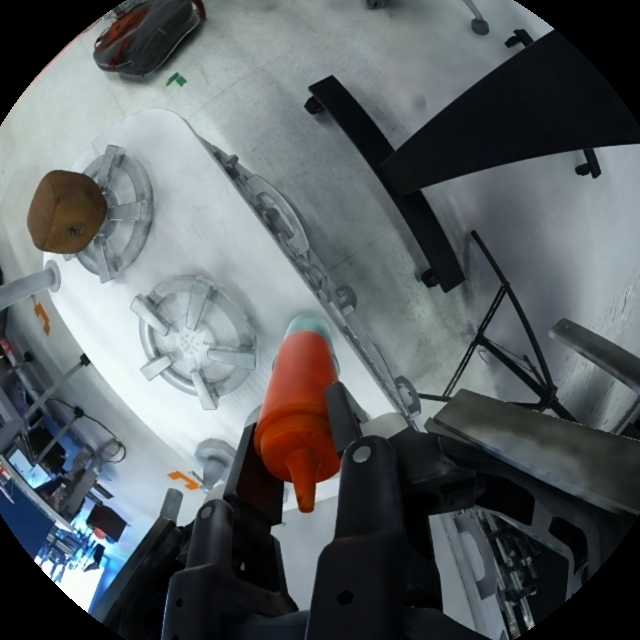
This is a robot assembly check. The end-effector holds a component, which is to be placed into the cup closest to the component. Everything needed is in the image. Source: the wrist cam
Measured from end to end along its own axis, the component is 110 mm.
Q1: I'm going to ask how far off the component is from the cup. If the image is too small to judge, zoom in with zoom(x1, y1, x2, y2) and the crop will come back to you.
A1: zoom(190, 240, 530, 580)
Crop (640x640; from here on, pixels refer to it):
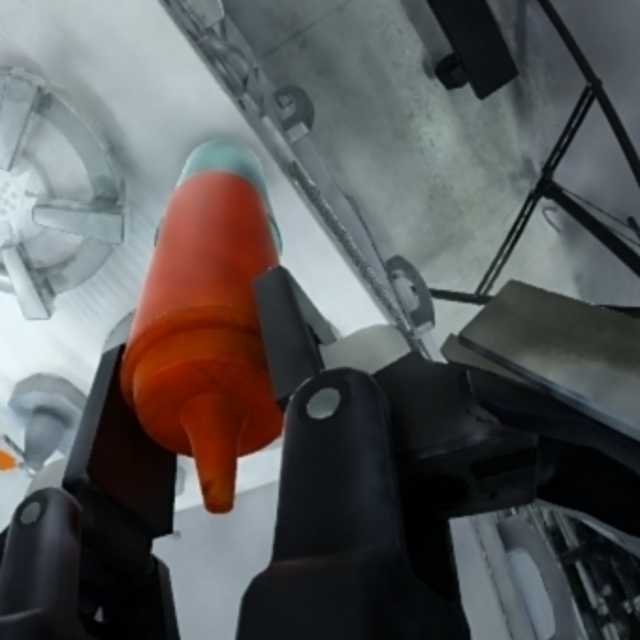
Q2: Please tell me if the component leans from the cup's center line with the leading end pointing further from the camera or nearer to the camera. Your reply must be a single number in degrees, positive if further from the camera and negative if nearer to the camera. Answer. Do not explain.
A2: 6
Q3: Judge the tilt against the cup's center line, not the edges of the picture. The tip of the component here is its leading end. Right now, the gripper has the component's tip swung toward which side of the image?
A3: Left
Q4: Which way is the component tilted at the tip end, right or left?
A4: Left
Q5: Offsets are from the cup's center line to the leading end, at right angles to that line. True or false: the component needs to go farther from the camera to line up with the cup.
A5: True
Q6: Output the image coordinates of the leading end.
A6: (216, 217)
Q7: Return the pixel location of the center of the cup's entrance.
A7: (217, 250)
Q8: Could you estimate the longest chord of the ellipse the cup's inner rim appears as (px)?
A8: 122 px
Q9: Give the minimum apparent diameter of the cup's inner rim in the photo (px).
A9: 103 px
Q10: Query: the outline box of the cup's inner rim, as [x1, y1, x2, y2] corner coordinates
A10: [157, 195, 279, 298]
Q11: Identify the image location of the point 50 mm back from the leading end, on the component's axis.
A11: (215, 294)
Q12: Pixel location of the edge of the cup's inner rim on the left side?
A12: (156, 244)
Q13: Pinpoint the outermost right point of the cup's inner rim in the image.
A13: (279, 254)
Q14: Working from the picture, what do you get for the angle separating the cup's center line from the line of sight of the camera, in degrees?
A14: 32°
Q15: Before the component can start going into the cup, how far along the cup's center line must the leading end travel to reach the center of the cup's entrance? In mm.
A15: 6.1 mm
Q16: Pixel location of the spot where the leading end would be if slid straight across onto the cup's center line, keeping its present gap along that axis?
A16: (217, 259)
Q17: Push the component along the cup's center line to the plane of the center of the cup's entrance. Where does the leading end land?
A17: (217, 208)
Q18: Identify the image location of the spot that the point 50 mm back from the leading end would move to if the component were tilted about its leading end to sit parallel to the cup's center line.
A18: (208, 311)
